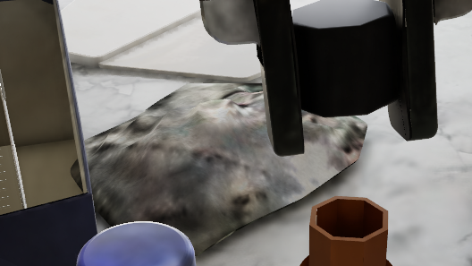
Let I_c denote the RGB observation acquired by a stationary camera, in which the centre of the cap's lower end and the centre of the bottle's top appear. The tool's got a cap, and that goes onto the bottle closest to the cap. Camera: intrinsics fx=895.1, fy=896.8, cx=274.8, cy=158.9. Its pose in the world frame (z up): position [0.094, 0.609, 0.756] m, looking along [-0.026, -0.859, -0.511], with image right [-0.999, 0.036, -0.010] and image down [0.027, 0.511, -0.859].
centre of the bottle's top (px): (349, 217)
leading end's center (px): (345, 98)
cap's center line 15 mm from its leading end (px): (341, 38)
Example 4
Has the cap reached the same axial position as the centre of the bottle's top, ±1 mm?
no
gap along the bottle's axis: 36.2 mm
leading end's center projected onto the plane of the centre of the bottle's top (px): (341, 221)
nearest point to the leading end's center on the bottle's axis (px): (354, 94)
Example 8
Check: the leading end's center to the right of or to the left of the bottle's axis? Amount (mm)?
left, 2.1 mm
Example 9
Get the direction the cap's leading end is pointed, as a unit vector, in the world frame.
[-0.08, 0.08, -0.99]
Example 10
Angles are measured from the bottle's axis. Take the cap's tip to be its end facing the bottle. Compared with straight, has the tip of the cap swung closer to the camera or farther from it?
closer
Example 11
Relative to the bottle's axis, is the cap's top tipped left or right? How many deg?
left, 5 degrees
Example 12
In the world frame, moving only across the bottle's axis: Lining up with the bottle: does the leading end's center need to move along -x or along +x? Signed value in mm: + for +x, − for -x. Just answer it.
-2.3
